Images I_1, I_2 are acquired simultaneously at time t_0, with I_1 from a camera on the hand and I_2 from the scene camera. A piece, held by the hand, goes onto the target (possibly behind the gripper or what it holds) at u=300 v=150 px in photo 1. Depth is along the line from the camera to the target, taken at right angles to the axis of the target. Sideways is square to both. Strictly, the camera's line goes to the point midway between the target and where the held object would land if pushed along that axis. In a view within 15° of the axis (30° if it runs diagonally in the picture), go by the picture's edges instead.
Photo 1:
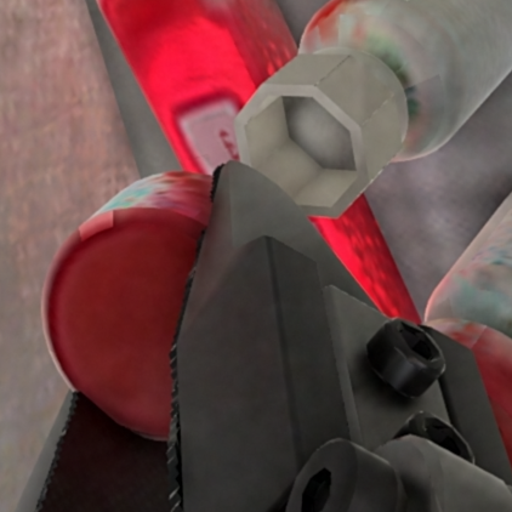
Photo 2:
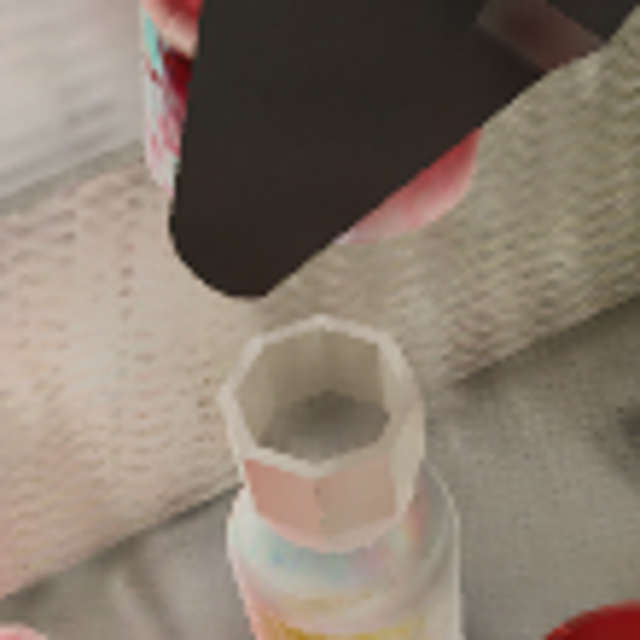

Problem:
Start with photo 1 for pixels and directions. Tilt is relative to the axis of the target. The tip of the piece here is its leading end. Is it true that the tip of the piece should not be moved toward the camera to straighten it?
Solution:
No
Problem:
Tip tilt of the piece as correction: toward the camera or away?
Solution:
As correction, the tip should be tilted 16° toward the camera.
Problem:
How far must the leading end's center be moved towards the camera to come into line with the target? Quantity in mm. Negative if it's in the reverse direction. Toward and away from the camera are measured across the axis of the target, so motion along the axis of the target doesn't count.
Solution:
-1
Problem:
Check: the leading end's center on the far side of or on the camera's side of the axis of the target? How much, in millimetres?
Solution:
1 mm to the camera's side
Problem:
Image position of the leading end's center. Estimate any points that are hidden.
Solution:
(193, 279)
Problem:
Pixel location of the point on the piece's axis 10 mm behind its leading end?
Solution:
(161, 317)
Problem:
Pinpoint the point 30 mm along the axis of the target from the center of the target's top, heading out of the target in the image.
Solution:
(168, 273)
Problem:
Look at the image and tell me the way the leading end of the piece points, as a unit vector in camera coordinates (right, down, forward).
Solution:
[0.32, -0.15, 0.93]
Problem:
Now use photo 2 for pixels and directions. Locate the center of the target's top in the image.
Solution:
(318, 391)
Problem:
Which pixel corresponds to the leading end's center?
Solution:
(308, 156)
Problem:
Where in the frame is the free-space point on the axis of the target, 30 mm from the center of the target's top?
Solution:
(275, 137)
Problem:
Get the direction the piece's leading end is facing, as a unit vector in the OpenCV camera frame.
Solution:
[-0.02, 0.80, 0.60]
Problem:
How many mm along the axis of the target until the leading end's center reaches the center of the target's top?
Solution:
28 mm
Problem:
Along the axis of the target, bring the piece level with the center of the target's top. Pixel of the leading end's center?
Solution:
(342, 395)
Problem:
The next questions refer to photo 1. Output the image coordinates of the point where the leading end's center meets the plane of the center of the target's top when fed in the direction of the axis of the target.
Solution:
(315, 161)
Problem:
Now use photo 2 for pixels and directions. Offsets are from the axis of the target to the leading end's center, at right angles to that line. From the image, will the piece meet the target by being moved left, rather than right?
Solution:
Yes
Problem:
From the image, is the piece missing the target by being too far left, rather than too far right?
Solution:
No
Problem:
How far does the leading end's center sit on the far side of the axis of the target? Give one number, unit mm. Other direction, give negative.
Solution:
-1
